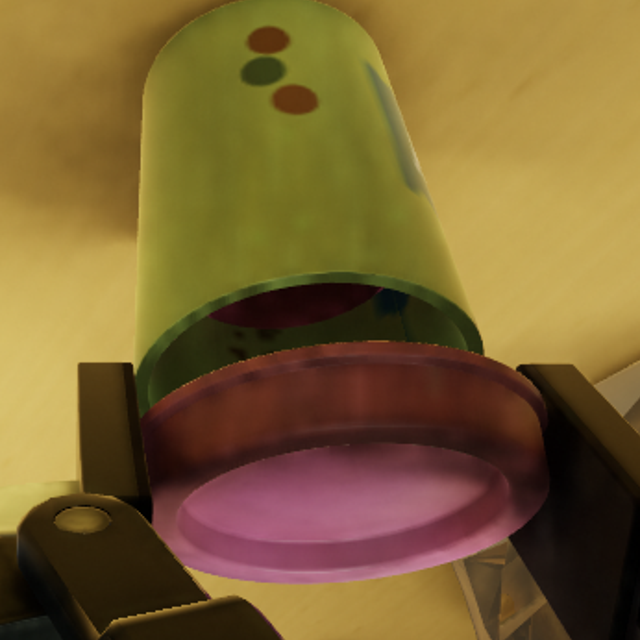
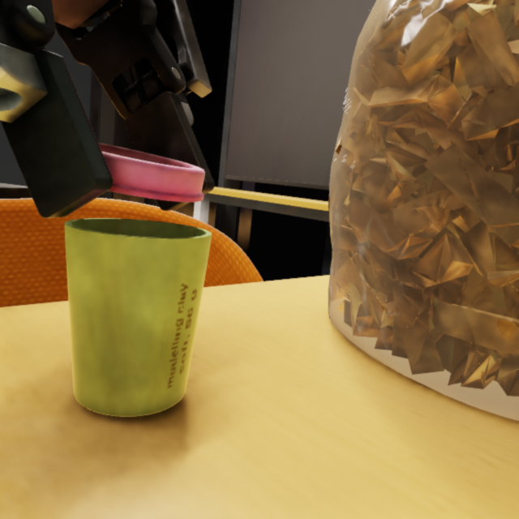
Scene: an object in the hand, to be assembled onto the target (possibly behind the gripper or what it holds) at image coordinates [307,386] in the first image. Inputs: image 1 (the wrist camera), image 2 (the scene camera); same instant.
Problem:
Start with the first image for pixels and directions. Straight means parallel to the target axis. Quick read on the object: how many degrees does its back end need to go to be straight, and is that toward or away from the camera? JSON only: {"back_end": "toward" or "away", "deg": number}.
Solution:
{"back_end": "toward", "deg": 8}

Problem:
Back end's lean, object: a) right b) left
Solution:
b

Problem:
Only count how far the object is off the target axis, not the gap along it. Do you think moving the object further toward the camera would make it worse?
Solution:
Yes

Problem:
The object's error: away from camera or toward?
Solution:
Toward the camera.

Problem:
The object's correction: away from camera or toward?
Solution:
Away from the camera.

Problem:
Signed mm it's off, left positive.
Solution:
-2 mm

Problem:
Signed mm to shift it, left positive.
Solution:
2 mm
